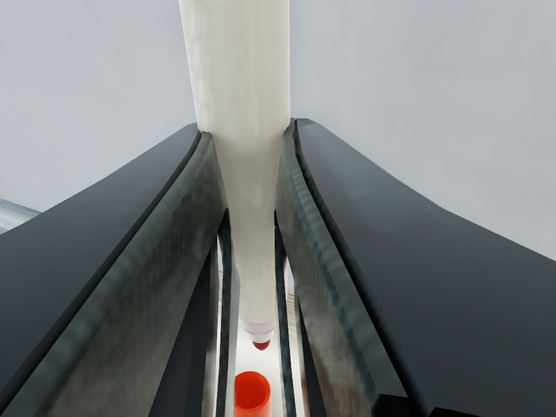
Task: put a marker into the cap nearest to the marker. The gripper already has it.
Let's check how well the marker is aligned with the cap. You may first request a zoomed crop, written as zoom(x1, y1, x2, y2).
zoom(170, 177, 410, 417)
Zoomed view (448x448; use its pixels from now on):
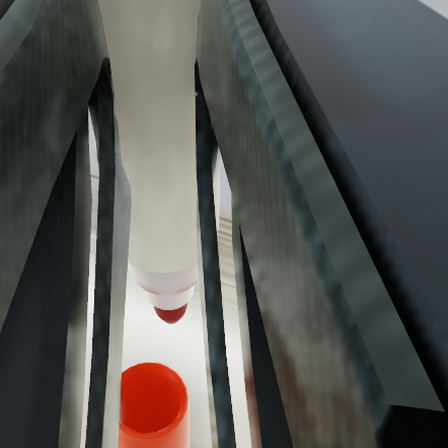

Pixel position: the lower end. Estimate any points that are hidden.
(171, 318)

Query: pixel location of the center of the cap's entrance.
(147, 398)

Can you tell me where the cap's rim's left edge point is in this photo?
(113, 402)

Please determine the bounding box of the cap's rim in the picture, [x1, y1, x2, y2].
[113, 366, 181, 432]

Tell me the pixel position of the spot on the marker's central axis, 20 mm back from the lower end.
(164, 226)

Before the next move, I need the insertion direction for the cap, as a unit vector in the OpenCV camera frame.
[0.01, 0.70, 0.71]

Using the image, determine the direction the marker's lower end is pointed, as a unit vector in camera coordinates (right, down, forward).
[0.01, 0.66, 0.75]

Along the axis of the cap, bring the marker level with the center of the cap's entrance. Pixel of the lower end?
(176, 398)

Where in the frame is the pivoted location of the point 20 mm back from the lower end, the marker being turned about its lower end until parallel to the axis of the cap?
(165, 216)

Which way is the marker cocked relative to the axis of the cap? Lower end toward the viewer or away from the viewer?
away

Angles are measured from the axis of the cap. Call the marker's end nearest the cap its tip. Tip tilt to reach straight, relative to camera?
3° toward the camera.

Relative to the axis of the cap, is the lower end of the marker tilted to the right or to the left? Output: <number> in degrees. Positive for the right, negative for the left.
1

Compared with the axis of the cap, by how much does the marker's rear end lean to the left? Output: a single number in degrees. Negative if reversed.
1

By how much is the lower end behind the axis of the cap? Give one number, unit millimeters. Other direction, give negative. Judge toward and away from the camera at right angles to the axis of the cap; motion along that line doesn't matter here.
-0.5

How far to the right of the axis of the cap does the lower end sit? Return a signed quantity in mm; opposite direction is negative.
3.7

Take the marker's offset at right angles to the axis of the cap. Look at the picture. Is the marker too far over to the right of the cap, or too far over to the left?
right
